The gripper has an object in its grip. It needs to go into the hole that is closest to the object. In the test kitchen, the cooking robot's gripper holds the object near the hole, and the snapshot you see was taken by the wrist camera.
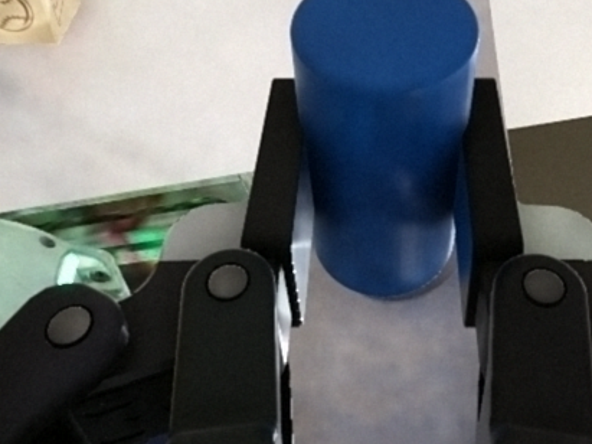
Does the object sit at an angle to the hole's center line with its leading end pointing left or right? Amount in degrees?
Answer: 10.0° left
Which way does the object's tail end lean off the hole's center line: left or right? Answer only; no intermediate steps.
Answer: Right
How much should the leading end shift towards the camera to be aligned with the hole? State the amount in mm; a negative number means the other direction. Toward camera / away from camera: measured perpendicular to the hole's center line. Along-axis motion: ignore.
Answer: -11.3
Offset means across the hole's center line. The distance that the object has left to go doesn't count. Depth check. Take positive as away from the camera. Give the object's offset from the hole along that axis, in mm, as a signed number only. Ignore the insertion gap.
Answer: -11.3
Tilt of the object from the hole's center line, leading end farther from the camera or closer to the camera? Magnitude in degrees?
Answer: 5.6° farther
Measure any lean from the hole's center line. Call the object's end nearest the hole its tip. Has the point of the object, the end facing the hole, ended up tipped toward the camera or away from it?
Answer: Away from it
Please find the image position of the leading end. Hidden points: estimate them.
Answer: [383, 235]
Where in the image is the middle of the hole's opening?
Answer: [398, 239]
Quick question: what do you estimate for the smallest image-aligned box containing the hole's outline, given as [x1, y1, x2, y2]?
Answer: [330, 185, 467, 300]
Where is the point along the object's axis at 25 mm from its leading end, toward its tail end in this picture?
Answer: [383, 158]
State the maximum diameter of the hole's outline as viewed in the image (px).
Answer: 138
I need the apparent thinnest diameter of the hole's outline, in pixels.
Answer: 113
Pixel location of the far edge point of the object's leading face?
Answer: [368, 181]
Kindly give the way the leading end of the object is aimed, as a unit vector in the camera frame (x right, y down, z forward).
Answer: [0.01, 0.72, 0.69]
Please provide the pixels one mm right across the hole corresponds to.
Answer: 4.3
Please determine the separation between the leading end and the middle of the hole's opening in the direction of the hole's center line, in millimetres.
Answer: 17.4
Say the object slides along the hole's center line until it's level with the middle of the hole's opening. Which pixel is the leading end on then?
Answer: [397, 282]
